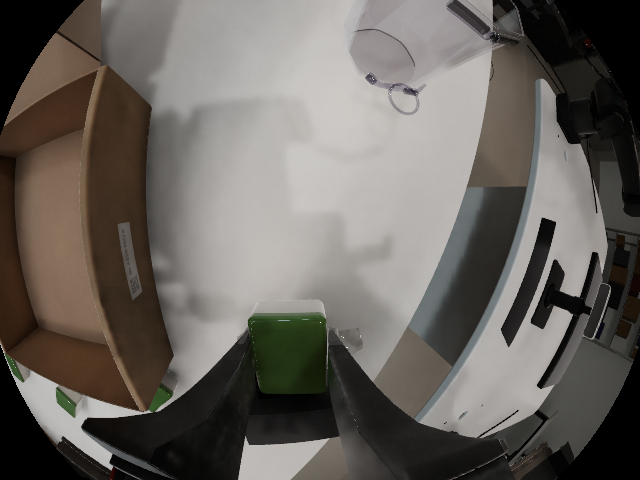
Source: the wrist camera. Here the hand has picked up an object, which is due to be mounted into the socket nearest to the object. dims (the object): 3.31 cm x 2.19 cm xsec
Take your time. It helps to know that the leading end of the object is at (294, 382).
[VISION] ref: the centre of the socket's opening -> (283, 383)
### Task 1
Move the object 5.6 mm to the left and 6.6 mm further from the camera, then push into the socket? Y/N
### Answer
No. Swing the object's back end 2.8° nearer to the camera, pivoting on its leading end. Turn it 7.9° anticlockwise, as seen from its back end. Then make that move, and slide it straight in.
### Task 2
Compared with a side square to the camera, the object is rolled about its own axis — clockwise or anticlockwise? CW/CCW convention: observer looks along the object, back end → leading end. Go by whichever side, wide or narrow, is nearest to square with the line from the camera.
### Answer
Clockwise
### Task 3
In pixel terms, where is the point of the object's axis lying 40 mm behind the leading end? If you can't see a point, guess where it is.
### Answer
(288, 315)
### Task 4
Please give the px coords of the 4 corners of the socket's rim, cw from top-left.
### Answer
(254, 372), (310, 368), (317, 394), (252, 399)
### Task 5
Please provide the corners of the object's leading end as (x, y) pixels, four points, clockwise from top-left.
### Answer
(266, 369), (323, 368), (326, 394), (260, 395)
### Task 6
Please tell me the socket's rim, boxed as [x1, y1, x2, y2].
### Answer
[252, 368, 317, 399]
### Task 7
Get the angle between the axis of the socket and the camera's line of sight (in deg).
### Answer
45.3°
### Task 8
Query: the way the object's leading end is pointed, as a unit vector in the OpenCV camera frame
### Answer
[0.02, 0.99, 0.12]
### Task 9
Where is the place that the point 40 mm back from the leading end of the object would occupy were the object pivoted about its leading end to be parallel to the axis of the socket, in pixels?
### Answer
(289, 317)
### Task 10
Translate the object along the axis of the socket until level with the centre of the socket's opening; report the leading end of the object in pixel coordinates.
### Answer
(294, 390)
